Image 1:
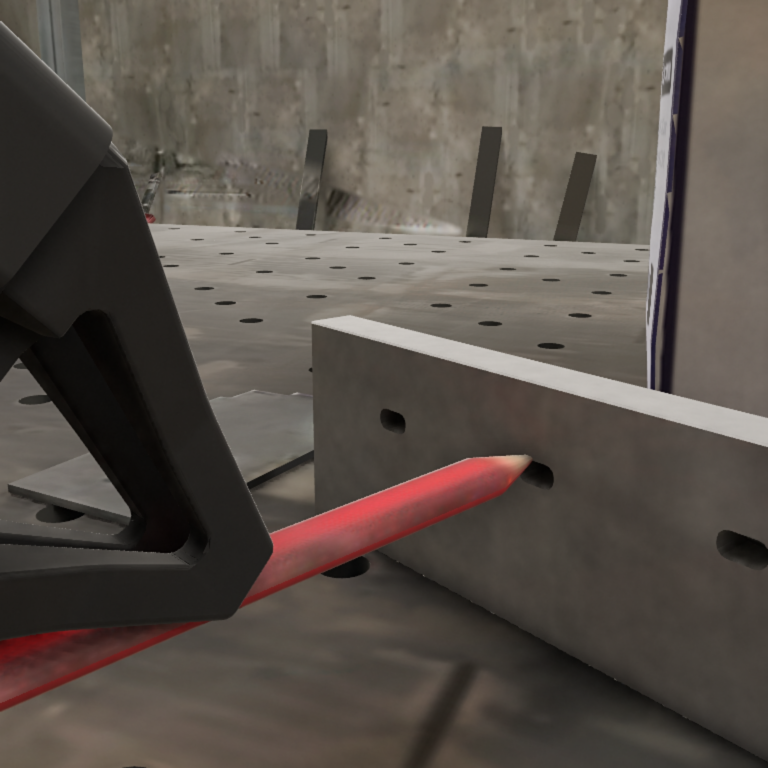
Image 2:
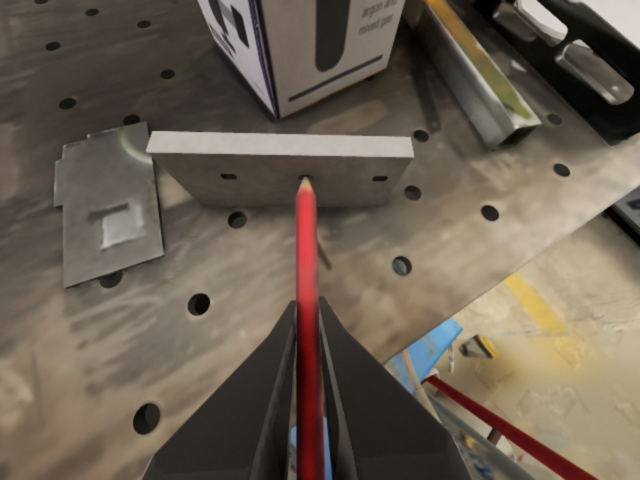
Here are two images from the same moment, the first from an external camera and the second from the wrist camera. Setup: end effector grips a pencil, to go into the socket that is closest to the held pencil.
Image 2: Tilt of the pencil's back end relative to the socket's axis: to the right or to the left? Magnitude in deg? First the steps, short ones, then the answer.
Leading end at (305, 177)
50 mm back along its center line: (306, 251)
If it were straight, that would be at (304, 250)
The difference has a component of 2.1 px to the right
At about 1.71 px/mm, that's 2.1 / 1.71 = 1.2 mm
Its back end leans asin(1.2 / 50) = 1° that way, so its leading end points to the left
Answer: right, 1°
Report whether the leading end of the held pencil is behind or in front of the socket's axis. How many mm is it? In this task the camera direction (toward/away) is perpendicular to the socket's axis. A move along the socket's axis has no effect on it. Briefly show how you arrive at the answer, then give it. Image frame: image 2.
Image 2: leading end at (305, 177), socket at (305, 177)
Image 1: leading end at (528, 458), socket at (535, 474)
Let g be the gap along the axis, d the offset away from image 2's camera, and s the offset to the right in image 2
s ≈ -0.1 mm
In image 2 it looks -0.3 mm out along the axis: 0.81 g + 0.58 d = -0.3
In image 1 it looks -4.0 mm across the axis (down is positive): 0.84 d + 0.54 s = -4.0
Solving: g = 3.0 mm, d = -4.7 mm
Answer: in front, 4.7 mm
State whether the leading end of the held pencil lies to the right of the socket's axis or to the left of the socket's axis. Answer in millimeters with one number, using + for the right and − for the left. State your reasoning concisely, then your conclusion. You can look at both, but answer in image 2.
Leading end at (305, 177), socket at (305, 177)
Gap along the axis ≈ 3.0 mm
Pushed straight in, it lands at (305, 173)
Its miss has a component of 0.2 px to the left
Scale that way ≈ 1.49 px/mm
Offset = 0.2 / 1.49 = 0.1 mm
Answer: -0.1
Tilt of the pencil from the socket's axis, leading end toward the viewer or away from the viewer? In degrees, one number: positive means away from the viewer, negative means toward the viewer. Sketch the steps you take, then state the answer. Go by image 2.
If it were straight, the pencil would be seen about 54° from end-on
It's seen about 56° from end-on
Its back end leans 56 - 54 = 2° away from the viewer, so its leading end points toward the viewer
Answer: -2
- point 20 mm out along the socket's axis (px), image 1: (475, 495)
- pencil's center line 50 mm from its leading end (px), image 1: (361, 525)
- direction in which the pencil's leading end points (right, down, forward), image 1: [0.75, -0.21, 0.63]
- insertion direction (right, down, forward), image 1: [0.77, -0.17, 0.62]
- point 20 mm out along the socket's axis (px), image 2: (305, 203)
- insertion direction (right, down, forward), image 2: [-0.01, -0.94, 0.33]
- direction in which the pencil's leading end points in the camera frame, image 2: [-0.04, -0.96, 0.29]
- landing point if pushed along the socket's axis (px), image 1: (536, 455)
